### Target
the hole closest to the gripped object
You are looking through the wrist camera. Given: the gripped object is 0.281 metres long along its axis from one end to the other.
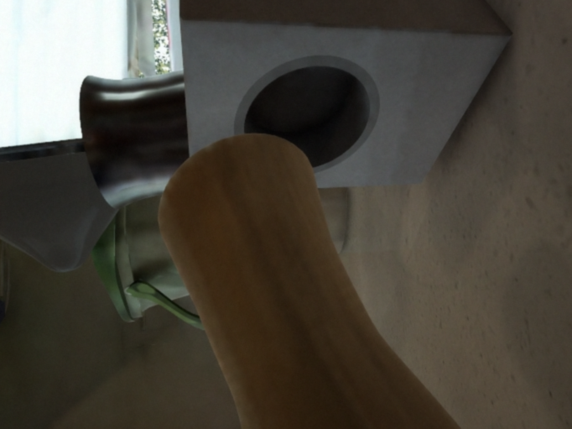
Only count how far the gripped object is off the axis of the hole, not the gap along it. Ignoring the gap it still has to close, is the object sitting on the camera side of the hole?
Yes
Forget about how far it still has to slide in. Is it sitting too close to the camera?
Yes
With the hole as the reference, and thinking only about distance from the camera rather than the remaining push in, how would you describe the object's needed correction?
Further from the camera
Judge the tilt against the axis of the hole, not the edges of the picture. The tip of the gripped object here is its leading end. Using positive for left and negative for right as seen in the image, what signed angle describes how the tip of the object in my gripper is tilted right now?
14°
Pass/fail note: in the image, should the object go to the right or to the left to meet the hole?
To the right
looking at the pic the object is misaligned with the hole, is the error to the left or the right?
to the left
